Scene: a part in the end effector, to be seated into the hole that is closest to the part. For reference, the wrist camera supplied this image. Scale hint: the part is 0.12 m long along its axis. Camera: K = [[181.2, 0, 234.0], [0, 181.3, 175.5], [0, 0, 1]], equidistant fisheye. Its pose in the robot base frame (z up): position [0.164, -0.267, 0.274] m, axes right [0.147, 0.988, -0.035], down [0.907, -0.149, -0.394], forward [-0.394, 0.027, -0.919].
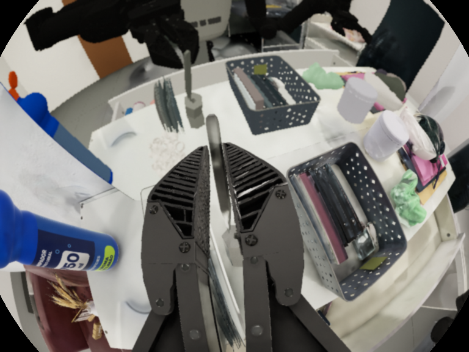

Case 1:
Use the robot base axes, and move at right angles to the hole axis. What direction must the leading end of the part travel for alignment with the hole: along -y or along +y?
+y

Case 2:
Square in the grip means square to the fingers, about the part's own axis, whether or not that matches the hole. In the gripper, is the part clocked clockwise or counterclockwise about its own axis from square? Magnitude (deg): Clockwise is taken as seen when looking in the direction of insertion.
Can't tell exactly from this view: somewhere between 57.0° clockwise and 10.0° clockwise. I'd look again from closer, or from another side.

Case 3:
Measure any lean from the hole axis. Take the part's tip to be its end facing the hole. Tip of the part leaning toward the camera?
No

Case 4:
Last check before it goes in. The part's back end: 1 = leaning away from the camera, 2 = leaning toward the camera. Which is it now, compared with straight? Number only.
2

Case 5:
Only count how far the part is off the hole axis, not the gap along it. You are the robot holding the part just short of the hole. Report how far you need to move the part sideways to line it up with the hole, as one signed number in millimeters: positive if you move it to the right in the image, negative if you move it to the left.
+7.1 mm

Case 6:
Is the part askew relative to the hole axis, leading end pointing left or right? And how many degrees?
1.1° left

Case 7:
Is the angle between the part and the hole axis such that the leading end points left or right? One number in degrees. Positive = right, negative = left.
-1.1

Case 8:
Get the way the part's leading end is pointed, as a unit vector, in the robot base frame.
[0.49, -0.02, -0.87]

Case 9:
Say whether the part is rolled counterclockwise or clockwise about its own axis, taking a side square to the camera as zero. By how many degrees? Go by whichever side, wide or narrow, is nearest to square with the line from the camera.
Unclear from this view: somewhere between 36.0° clockwise and 11.0° counterclockwise. I'd look again from closer, or from another side.
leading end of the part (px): (229,231)
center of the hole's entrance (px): (237,235)
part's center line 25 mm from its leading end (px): (226,215)
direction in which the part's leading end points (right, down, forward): [0.08, 0.79, 0.61]
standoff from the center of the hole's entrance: 9.3 mm
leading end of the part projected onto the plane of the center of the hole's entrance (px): (230,236)
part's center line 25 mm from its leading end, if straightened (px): (226,215)
